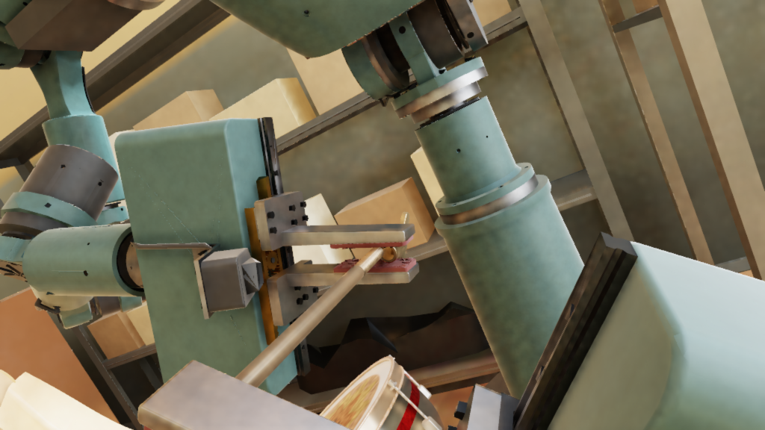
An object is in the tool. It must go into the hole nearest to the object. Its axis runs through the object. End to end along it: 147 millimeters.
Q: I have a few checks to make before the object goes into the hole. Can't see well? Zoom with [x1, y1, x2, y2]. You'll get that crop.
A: [340, 200, 440, 300]
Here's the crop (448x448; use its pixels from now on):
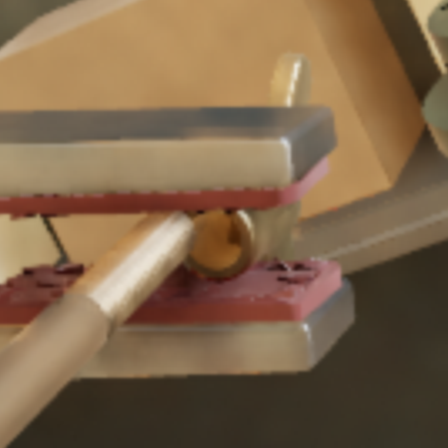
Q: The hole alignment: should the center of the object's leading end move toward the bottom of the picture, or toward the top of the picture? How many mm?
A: down, 1.0 mm
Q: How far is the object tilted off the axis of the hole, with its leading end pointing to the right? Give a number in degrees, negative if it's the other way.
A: 1
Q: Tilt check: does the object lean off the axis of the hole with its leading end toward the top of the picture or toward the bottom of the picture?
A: up
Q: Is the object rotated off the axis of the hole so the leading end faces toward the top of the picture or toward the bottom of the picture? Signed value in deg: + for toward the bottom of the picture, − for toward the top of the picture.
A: -5
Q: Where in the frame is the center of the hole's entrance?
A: (214, 240)
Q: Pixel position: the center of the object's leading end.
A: (171, 230)
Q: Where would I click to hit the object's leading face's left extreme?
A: (144, 228)
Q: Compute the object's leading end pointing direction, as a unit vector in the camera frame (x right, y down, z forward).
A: [0.34, -0.28, 0.90]
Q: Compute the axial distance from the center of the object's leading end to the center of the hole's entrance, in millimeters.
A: 1.2 mm
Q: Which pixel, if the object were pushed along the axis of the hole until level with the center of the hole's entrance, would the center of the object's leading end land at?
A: (175, 228)
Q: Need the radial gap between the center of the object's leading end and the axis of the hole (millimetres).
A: 4.7 mm
